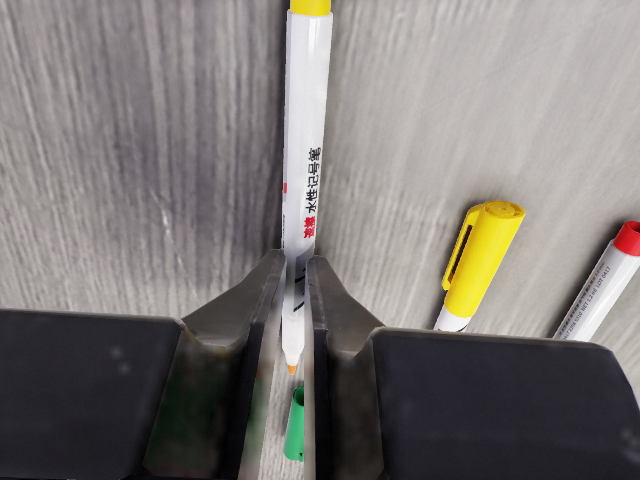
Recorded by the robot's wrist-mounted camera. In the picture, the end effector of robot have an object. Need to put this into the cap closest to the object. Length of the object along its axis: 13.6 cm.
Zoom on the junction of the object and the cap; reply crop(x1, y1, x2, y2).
crop(230, 320, 350, 440)
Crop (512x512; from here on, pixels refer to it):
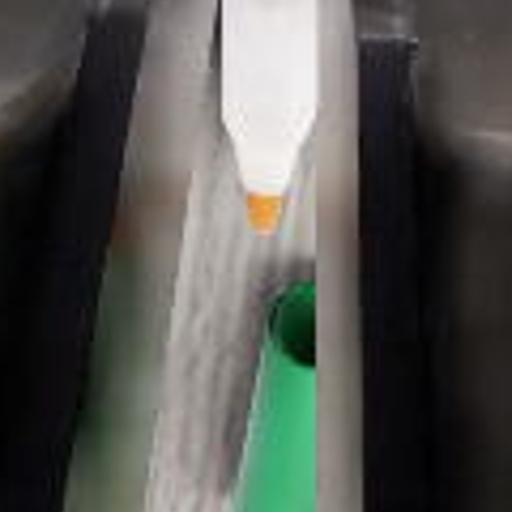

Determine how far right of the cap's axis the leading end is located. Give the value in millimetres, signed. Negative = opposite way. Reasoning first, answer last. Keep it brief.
Leading end at (262, 228), cap at (324, 324)
Gap along the axis ≈ 13.9 mm
Pushed straight in, it lands at (248, 321)
Its miss has a component of 75.5 px left
Scale that way ≈ 10.49 px/mm
Offset = 75.5 / 10.49 = 7.2 mm
Answer: -7.2

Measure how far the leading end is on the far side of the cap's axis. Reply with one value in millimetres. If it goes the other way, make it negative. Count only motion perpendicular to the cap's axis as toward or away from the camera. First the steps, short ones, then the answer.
Leading end at (262, 228), cap at (324, 324)
Gap along the axis ≈ 13.9 mm
Pushed straight in, it lands at (248, 321)
Its miss has a component of 9.5 px closer to the camera
Scale that way ≈ 8.99 px/mm
Offset = 9.5 / 8.99 = 1.1 mm
Answer: -1.1

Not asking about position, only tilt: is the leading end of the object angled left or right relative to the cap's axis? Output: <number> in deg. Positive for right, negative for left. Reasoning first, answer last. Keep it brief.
Leading end at (262, 228)
20 mm back along its center line: (270, 81)
If it were straight, that would be at (285, 79)
The difference has a component of 14.5 px left
At about 11.74 px/mm, that's 14.5 / 11.74 = 1.2 mm
Its back end leans asin(1.2 / 20) = 3° that way, so its leading end points right
Answer: 3

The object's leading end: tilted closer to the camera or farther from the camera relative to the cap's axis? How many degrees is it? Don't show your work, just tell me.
1° farther
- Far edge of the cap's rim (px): (330, 285)
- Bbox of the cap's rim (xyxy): [277, 284, 371, 366]
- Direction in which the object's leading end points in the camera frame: [-0.07, 0.80, 0.60]
